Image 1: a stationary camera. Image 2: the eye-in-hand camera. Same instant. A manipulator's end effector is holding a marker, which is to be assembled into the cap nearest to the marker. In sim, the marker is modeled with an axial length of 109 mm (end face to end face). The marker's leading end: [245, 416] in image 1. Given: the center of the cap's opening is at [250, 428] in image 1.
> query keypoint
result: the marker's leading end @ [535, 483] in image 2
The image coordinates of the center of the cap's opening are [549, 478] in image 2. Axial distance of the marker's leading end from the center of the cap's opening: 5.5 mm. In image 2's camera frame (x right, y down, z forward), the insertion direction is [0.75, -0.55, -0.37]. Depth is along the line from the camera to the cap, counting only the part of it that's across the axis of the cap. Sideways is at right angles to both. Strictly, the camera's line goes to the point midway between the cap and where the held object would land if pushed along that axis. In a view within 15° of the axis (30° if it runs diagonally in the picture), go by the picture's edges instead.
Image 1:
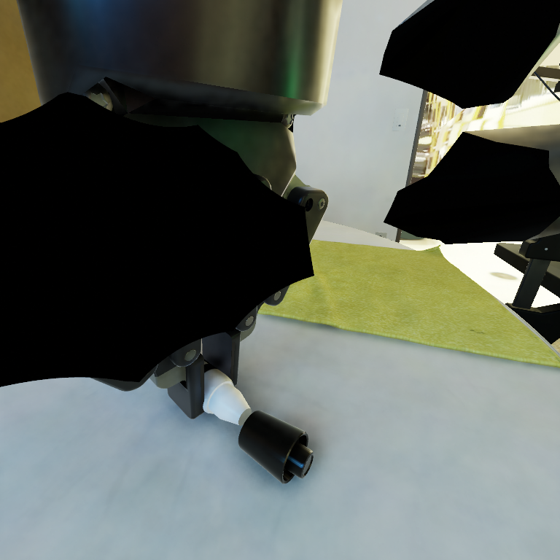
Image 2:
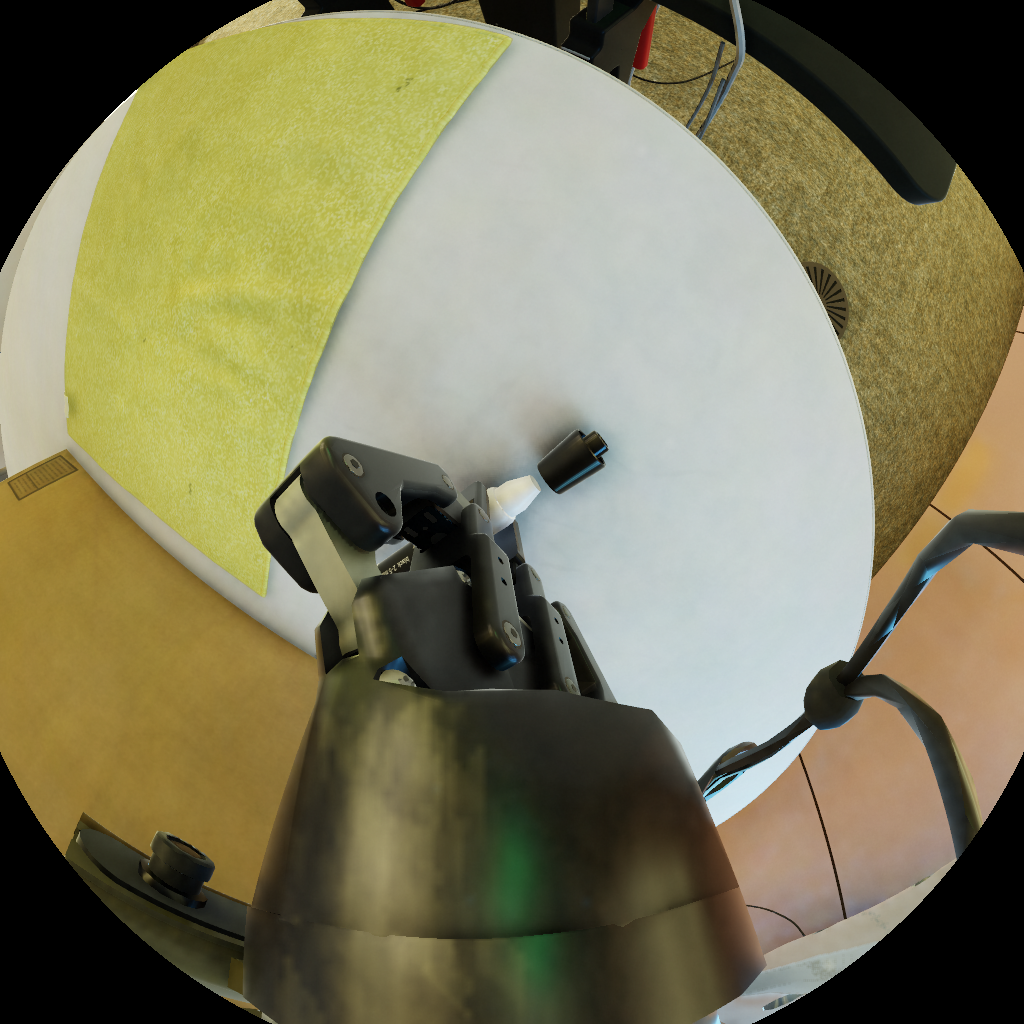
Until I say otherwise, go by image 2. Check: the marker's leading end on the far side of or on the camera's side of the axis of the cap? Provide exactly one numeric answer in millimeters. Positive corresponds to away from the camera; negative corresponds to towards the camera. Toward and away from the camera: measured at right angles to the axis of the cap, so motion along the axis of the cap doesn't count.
-2
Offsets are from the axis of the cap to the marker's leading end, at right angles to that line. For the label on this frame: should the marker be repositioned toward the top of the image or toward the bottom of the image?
Bottom
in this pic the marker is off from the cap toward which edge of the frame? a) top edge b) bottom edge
a
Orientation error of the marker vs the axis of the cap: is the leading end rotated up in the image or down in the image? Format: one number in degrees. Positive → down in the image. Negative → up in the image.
4
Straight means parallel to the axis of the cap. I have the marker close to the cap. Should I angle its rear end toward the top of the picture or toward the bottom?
Bottom
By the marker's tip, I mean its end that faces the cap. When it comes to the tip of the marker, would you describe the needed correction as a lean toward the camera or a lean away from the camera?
Toward
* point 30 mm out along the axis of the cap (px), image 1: [202, 397]
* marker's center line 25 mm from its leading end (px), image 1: [209, 387]
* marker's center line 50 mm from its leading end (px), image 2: [446, 540]
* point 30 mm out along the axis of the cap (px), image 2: [497, 517]
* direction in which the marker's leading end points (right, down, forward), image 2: [0.81, -0.51, -0.30]
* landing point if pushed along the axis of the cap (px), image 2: [545, 475]
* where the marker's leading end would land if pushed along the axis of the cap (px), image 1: [254, 422]
